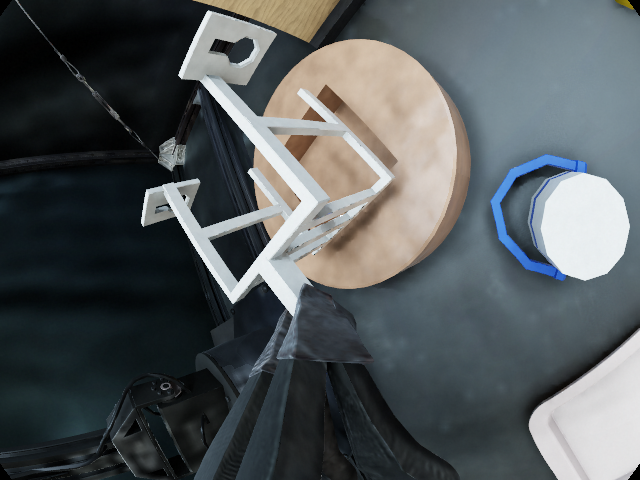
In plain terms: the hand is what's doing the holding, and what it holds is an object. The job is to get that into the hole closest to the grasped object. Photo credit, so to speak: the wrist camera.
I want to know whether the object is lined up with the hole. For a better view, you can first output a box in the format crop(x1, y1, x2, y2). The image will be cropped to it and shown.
crop(120, 0, 500, 380)
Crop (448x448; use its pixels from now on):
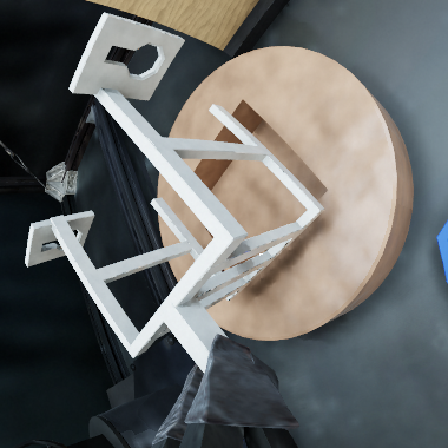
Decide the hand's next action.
Tilt the object's back end 7° toward the top of the picture and 11° further from the camera, pivoting on its leading end. Shift the object 9 mm toward the top of the picture and 8 mm further from the camera. Then slide it straight in.
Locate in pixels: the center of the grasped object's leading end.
[228, 203]
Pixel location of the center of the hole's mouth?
[241, 188]
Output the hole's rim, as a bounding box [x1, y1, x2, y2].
[182, 98, 328, 283]
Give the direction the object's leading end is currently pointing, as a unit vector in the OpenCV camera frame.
[0.54, -0.30, 0.79]
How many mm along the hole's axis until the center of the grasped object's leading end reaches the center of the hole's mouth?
17 mm
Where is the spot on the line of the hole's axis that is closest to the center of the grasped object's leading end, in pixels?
[218, 185]
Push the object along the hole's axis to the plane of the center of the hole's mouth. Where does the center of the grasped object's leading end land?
[250, 205]
